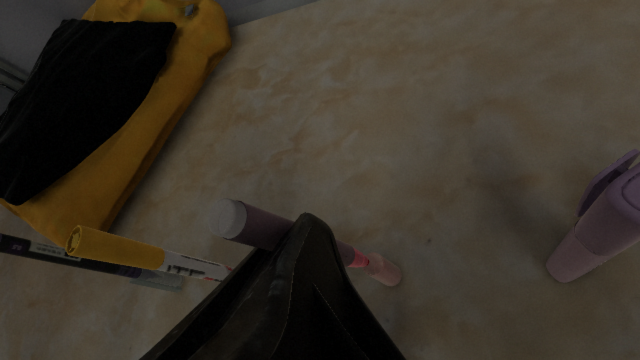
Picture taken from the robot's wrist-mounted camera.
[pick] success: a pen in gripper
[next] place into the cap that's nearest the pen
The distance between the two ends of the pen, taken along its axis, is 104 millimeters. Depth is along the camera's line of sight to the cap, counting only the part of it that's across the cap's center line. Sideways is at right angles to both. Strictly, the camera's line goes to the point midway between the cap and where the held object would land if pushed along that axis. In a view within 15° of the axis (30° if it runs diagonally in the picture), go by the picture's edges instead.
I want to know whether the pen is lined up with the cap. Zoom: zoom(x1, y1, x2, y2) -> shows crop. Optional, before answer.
zoom(320, 210, 420, 310)
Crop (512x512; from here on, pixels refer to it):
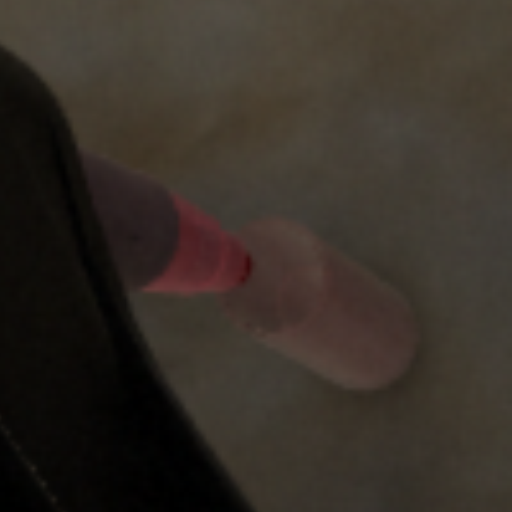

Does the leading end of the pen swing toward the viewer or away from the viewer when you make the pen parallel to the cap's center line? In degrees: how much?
Away, 4 degrees

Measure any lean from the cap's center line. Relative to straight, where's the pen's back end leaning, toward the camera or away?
It's leaning away from the camera.

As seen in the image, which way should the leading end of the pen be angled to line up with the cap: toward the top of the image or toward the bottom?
bottom

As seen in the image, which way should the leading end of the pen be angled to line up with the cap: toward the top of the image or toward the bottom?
bottom

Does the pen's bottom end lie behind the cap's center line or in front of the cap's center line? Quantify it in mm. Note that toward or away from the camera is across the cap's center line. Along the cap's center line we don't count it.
Behind, 2 mm
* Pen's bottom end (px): x=241, y=268
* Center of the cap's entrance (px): x=271, y=277
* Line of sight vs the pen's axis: 24 degrees
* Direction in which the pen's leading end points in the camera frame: [0.51, 0.32, 0.80]
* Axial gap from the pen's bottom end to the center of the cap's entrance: 4 mm
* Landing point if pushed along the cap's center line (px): x=252, y=274
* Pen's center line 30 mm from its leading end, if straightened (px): x=142, y=209
